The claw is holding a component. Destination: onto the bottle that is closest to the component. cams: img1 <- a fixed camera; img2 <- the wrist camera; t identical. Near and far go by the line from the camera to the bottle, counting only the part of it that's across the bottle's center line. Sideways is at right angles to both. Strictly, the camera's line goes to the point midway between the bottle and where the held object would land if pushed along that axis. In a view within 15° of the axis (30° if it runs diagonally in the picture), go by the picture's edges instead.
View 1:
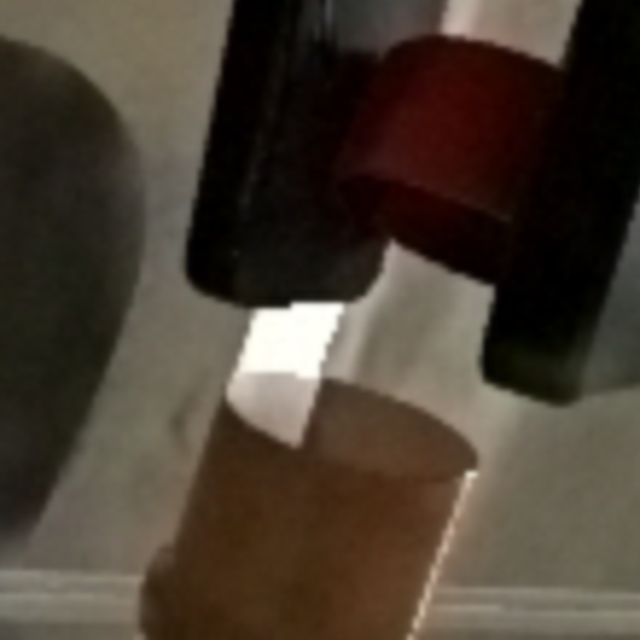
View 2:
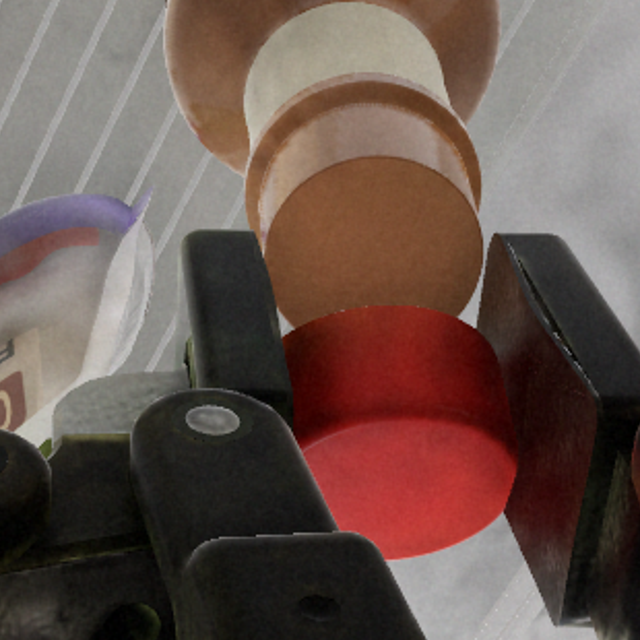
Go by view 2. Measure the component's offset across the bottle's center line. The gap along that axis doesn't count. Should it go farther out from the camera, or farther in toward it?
Farther in toward the camera, 6.6 mm.
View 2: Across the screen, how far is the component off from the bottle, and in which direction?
1.7 mm to the left
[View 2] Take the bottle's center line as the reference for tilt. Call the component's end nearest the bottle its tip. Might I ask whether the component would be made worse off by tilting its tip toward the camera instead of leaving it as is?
Yes
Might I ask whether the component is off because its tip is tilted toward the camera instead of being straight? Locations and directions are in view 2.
Yes
